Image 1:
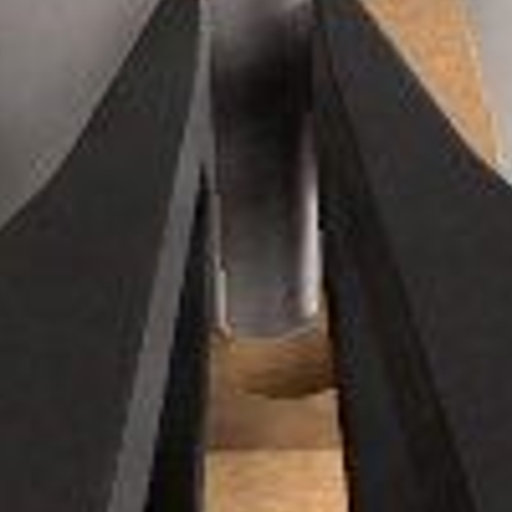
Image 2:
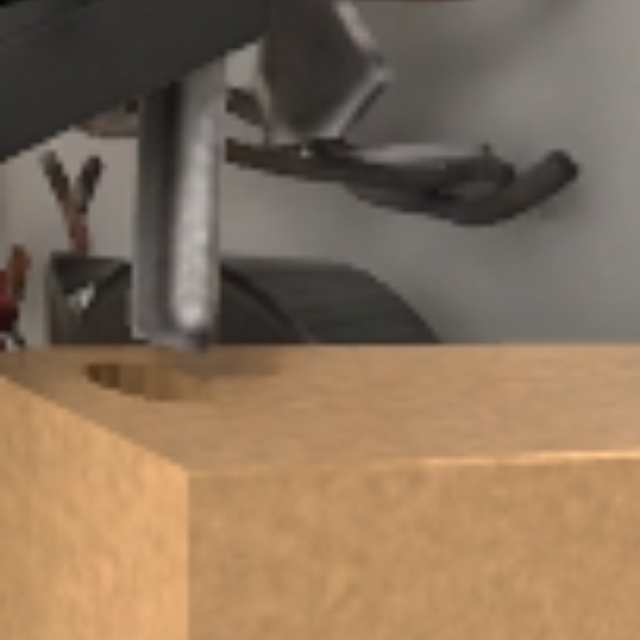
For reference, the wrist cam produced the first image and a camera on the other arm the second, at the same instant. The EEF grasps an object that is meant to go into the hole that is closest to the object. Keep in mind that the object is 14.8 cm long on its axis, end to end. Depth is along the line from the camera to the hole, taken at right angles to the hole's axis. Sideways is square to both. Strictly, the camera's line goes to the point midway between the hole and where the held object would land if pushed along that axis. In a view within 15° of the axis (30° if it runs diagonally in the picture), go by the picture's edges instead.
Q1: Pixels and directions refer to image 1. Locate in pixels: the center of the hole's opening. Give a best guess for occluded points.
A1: (286, 361)
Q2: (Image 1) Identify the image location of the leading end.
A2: (265, 328)
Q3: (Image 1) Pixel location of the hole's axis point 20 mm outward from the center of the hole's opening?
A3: (286, 249)
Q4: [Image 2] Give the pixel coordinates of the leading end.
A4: (170, 353)
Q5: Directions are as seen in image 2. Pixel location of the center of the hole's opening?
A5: (151, 382)
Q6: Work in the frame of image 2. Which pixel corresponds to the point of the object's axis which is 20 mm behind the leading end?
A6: (180, 149)
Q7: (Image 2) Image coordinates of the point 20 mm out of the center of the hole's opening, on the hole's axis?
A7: (150, 177)
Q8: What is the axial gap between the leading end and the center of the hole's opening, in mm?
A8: 2.3 mm
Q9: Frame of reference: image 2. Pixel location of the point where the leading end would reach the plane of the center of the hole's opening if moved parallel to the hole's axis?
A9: (170, 376)
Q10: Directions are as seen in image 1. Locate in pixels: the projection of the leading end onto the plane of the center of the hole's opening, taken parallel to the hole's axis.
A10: (265, 340)
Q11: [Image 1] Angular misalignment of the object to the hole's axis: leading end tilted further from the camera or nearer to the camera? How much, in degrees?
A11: Nearer, 3 degrees
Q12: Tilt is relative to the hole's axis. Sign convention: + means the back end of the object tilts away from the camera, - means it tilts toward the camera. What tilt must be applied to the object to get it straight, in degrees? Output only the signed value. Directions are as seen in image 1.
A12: -3
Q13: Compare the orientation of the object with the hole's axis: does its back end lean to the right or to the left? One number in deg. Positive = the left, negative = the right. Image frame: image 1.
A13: 0
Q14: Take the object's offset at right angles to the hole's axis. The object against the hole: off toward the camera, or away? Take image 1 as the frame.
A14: away
